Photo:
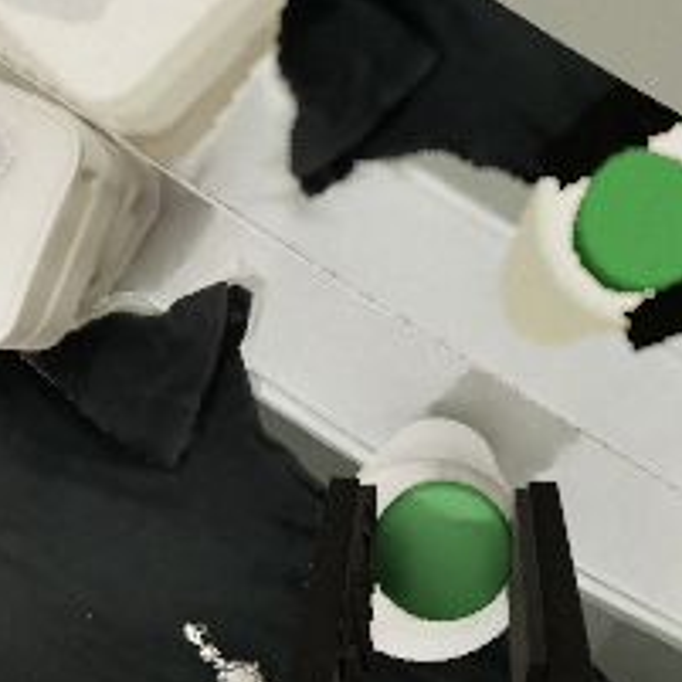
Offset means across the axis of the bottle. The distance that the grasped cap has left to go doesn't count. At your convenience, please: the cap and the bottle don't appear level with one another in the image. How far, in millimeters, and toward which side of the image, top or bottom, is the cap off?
Toward the top, 16.2 mm
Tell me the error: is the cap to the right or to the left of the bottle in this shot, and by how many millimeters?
To the right, 4.7 millimeters
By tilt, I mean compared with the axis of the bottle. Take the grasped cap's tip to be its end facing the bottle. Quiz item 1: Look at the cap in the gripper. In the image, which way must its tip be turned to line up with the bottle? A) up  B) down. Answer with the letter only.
A
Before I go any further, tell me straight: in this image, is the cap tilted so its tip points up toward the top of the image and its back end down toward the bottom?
No
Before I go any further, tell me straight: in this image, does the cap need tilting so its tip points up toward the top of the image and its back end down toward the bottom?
Yes
